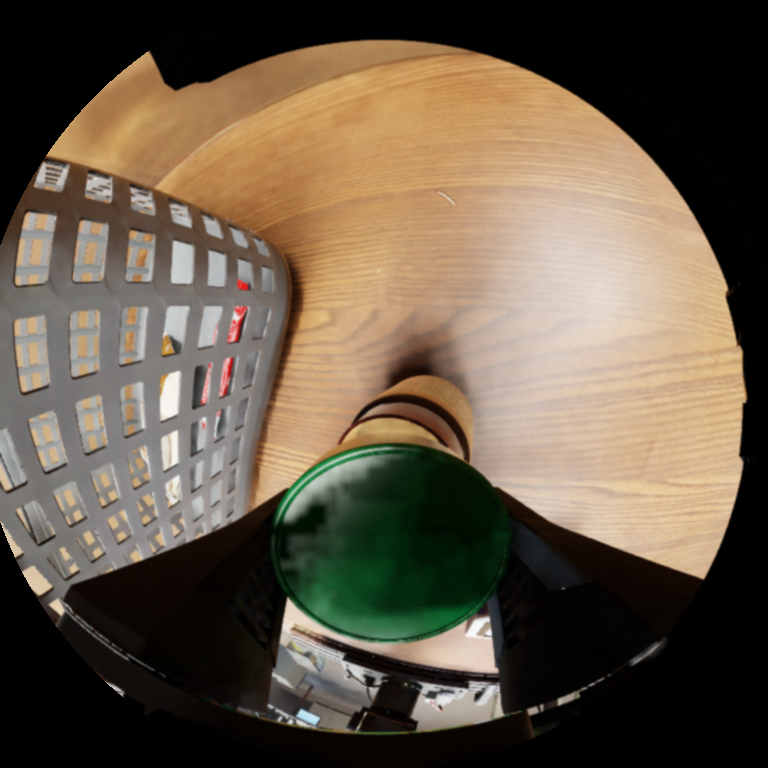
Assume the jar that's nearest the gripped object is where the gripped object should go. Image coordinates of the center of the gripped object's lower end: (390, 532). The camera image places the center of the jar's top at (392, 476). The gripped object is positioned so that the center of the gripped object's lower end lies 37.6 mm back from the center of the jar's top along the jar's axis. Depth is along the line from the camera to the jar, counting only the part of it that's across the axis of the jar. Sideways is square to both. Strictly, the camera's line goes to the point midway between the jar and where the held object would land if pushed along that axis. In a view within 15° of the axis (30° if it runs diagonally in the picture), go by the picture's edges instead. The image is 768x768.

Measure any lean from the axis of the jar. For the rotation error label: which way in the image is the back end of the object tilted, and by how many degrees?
Right, 11.0°
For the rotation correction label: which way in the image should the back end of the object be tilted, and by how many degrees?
Left, 11.0°
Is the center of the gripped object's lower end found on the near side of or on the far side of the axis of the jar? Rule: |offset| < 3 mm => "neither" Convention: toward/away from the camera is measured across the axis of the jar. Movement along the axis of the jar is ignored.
near side
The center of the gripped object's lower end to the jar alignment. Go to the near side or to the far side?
far side
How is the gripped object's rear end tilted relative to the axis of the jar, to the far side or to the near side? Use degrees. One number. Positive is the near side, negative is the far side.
22.4
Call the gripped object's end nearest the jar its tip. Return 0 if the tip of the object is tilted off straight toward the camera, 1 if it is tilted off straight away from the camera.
1
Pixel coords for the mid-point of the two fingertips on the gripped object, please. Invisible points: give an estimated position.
(389, 507)
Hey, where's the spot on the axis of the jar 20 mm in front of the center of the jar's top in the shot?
(377, 500)
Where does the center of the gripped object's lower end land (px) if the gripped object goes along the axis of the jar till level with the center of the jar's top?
(416, 478)
